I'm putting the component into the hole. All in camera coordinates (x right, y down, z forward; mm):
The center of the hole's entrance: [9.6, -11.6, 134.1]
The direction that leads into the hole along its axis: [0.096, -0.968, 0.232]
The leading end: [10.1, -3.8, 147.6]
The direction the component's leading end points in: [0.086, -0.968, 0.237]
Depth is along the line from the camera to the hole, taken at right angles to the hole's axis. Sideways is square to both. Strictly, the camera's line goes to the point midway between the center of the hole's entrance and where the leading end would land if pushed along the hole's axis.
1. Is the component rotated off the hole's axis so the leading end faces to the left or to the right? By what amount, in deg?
0.6 degrees left

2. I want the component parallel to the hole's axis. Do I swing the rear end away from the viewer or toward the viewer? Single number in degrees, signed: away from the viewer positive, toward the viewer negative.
0.3

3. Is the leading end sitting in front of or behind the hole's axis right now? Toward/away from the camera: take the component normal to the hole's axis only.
behind
